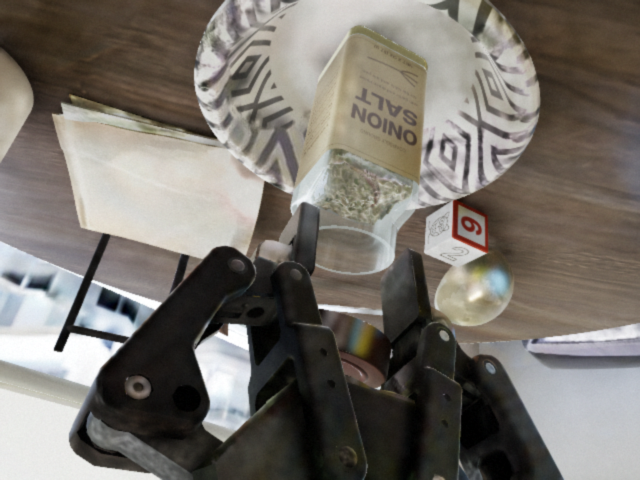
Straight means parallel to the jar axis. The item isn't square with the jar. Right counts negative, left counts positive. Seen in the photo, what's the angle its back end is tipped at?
4.6°
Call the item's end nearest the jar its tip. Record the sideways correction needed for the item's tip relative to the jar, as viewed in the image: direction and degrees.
Left, 4.6°
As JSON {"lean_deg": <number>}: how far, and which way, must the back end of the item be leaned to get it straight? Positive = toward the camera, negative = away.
{"lean_deg": -2.1}
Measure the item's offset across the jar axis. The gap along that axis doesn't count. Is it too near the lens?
No
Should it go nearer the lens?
Yes
